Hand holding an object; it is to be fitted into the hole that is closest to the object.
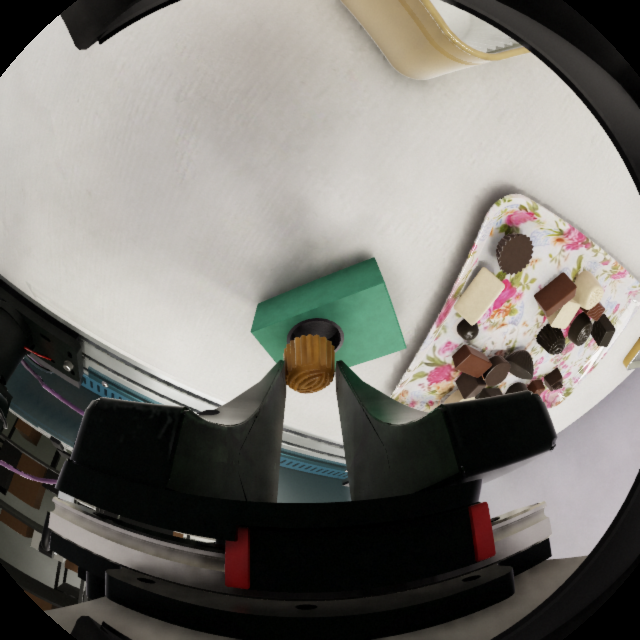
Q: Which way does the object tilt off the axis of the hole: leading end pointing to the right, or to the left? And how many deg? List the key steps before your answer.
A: Leading end at (309, 352)
20 mm back along its center line: (309, 380)
If it were straight, that would be at (308, 380)
The difference has a component of 0.8 px to the right
At about 1.94 px/mm, that's 0.8 / 1.94 = 0.4 mm
Its rear end leans asin(0.4 / 20) = 1° that way, so its leading end points to the left
Answer: left, 1°
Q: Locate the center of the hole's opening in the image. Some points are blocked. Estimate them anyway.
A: (315, 340)
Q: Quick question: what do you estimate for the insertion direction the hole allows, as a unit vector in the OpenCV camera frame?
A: [-0.02, -0.63, 0.77]
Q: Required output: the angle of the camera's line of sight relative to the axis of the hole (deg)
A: 44°
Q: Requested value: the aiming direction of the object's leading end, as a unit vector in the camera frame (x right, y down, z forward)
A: [-0.04, -0.64, 0.77]
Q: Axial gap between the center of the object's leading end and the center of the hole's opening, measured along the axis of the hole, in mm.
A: 10.1 mm
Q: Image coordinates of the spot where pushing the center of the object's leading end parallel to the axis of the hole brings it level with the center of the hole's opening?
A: (309, 340)
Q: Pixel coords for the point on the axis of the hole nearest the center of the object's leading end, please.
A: (315, 352)
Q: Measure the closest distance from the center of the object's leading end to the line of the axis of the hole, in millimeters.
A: 3.6 mm
